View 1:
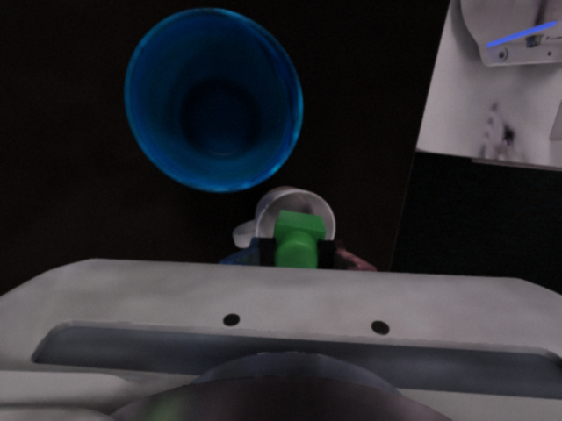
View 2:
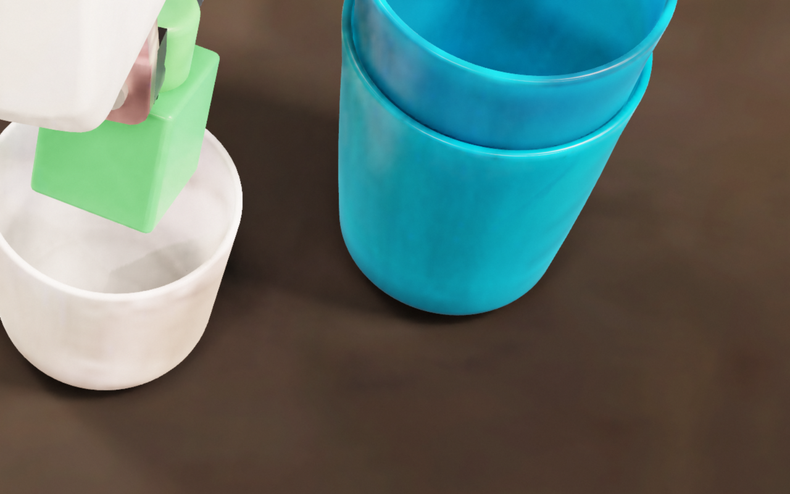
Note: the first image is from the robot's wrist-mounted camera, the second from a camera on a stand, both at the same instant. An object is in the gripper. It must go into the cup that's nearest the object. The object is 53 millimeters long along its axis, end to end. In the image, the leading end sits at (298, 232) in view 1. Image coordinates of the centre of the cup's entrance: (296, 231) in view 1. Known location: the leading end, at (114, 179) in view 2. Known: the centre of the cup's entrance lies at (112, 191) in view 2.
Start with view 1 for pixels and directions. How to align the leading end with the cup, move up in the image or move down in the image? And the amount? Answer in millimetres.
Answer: down, 0.4 mm
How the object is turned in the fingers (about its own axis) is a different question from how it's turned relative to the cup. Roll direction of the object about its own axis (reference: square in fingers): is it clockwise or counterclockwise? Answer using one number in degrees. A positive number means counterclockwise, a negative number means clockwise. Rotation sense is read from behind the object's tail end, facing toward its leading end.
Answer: -7.3
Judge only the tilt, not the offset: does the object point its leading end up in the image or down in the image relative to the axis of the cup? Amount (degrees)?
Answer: down, 1.4 degrees
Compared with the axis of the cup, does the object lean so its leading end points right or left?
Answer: right
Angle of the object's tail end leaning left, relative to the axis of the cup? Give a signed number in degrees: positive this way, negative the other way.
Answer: 15.8
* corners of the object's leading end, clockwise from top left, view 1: (280, 208), (323, 216), (315, 255), (274, 248)
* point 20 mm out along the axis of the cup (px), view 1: (303, 240)
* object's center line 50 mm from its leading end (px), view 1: (295, 259)
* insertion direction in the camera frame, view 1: [-0.19, -0.24, 0.95]
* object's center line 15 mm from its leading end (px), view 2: (123, 130)
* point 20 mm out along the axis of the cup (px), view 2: (115, 141)
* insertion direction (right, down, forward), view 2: [-0.14, 0.58, 0.80]
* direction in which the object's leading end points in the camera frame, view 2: [-0.21, 0.76, 0.61]
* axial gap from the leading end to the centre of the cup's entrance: 5.2 mm
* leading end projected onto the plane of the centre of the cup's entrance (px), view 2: (113, 192)
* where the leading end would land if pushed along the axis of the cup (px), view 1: (296, 230)
